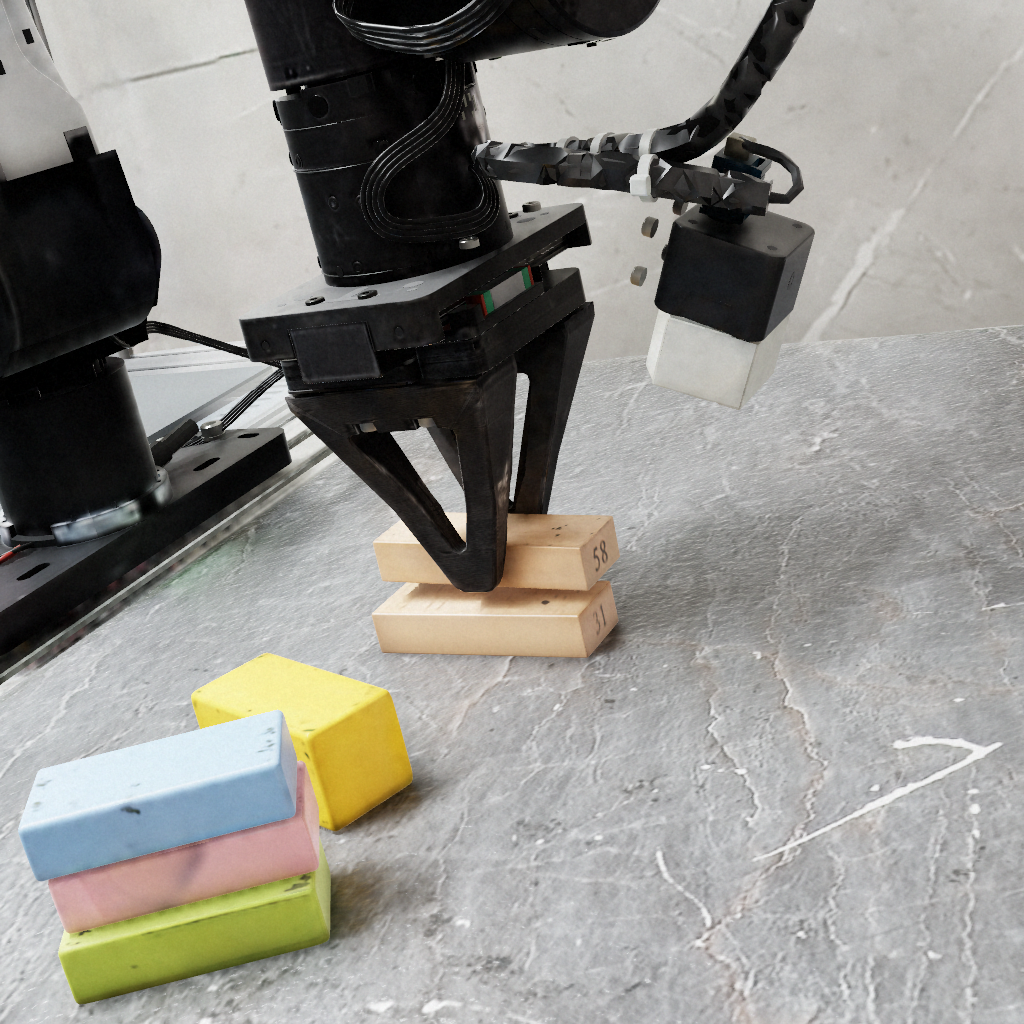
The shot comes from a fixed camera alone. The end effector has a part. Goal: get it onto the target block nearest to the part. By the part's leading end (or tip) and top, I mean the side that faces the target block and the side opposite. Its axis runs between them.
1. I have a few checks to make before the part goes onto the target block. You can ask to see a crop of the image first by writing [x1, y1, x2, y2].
[300, 340, 800, 840]
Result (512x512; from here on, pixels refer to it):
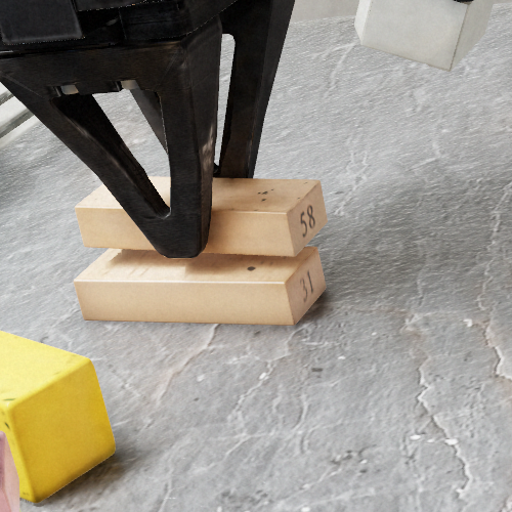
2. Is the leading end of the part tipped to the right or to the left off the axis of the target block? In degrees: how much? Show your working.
Leading end at [203, 235]
10 mm back along its center line: [197, 206]
If it were straight, that would be at [196, 206]
The difference has a component of 0.9 px to the right
At about 3.24 px/mm, that's 0.9 / 3.24 = 0.3 mm
Its top leans asin(0.3 / 10) = 2° that way, so its leading end points to the left
Answer: Left, 2 degrees
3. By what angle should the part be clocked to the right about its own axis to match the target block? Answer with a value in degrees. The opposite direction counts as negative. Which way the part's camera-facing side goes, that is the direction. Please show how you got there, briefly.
Across its leading end, its midline runs from [103, 231] to [312, 239]
Matched to the target block, that would run from [102, 232] to [313, 238]
So it's rolled about 1° to the left
Answer: 1
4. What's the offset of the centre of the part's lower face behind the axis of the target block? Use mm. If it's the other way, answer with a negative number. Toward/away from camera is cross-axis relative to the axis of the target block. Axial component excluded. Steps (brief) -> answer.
Leading end at [203, 235], target block at [192, 263]
Gap along the axis ≈ 6.3 mm
Pushed straight on, it lands at [208, 253]
Its miss has a component of 5.7 px away from the viewer
Scale that way ≈ 1.24 px/mm
Offset = 5.7 / 1.24 = 4.6 mm
Answer: 4.6
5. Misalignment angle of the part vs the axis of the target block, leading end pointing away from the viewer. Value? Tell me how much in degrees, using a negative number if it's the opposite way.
1
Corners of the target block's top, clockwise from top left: [70, 280], [110, 245], [319, 245], [285, 283]
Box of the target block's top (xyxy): [70, 245, 319, 283]
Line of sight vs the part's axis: 67 degrees
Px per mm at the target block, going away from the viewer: 1.2
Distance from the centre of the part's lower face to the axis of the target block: 7.1 mm
